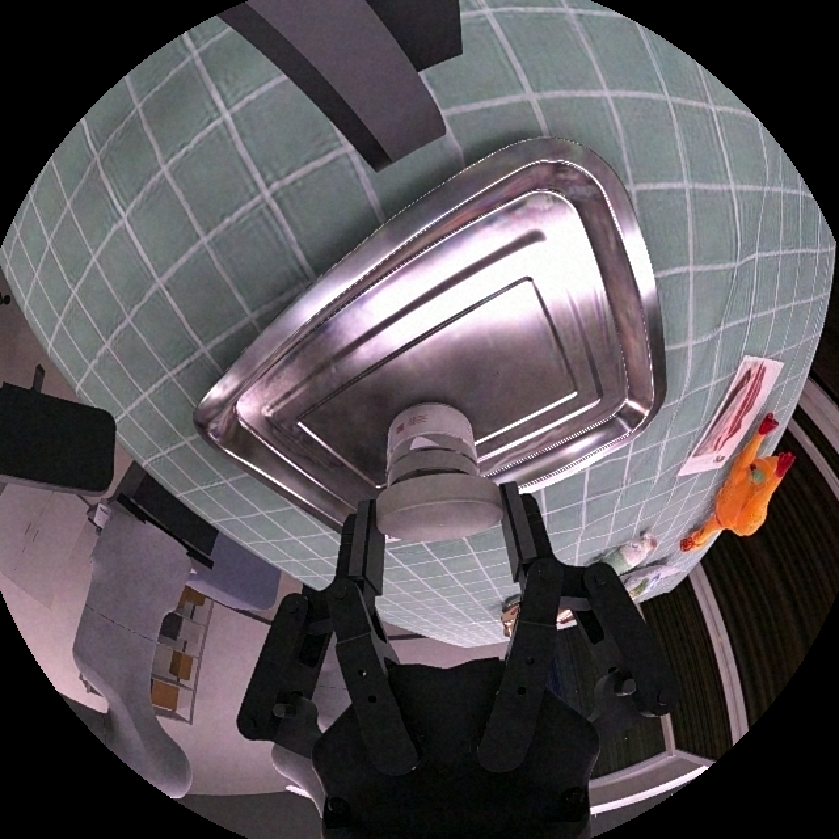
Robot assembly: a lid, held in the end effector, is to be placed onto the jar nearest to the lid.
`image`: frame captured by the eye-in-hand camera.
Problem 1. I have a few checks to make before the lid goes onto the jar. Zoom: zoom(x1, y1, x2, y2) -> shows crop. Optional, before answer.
zoom(320, 330, 540, 550)
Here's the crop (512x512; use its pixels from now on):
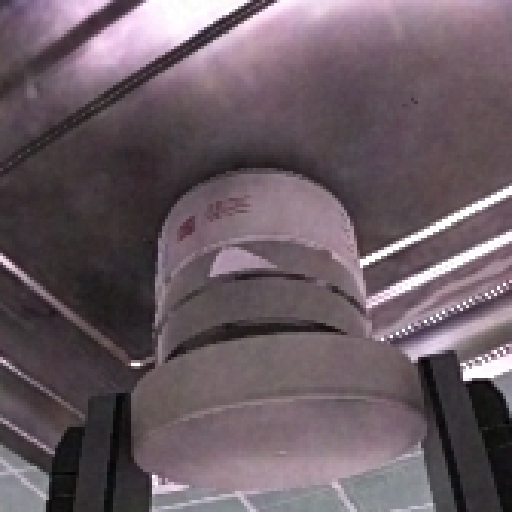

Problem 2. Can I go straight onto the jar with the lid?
Not yet. Swing the lid's back end 13 degrees toward the camera, pivoting on its leading end. Move the lid 1.8 mm left and 12.9 mm away from the camera. Then push it straight on.

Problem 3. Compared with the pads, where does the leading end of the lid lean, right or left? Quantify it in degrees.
0 degrees

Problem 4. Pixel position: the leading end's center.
(275, 396)

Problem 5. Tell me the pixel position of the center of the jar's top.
(266, 387)

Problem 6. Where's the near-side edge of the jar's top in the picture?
(260, 316)

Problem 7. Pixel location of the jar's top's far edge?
(270, 443)

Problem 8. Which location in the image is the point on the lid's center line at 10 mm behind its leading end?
(280, 446)

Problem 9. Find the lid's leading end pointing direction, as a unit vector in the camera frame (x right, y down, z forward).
[-0.06, -0.80, 0.59]

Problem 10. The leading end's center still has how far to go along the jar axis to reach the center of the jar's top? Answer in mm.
11.0 mm

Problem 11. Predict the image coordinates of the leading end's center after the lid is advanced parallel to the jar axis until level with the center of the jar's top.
(272, 349)

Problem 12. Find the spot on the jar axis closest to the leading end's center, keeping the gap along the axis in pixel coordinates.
(269, 432)
